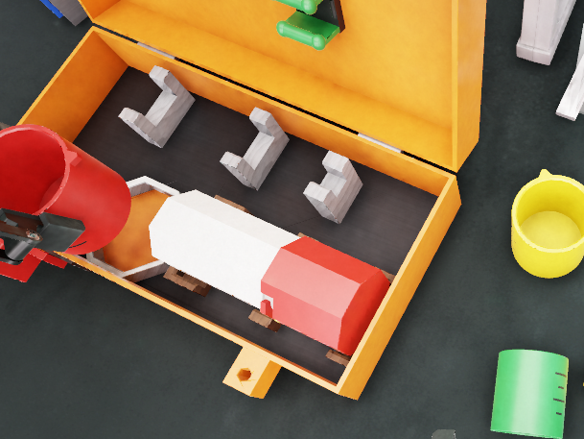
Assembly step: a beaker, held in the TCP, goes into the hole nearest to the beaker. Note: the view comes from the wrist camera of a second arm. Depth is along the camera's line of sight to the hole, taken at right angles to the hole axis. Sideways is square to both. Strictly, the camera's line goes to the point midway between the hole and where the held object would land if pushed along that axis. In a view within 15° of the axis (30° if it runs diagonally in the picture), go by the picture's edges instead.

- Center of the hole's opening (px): (132, 225)
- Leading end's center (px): (85, 209)
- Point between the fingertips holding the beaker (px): (43, 190)
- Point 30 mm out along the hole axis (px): (95, 203)
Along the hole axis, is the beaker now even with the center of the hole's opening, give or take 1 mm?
No
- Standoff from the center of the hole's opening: 30.9 mm
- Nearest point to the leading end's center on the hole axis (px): (94, 202)
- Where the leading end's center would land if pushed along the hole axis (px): (125, 231)
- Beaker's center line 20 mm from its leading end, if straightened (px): (54, 192)
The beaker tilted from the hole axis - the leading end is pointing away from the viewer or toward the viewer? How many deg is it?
Away, 1°
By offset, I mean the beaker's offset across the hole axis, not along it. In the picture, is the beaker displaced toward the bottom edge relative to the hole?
Yes
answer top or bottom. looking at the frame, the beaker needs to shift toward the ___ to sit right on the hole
top
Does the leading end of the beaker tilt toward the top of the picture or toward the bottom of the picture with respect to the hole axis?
Up
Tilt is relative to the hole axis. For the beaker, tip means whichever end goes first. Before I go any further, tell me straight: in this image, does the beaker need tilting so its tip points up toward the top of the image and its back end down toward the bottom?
No
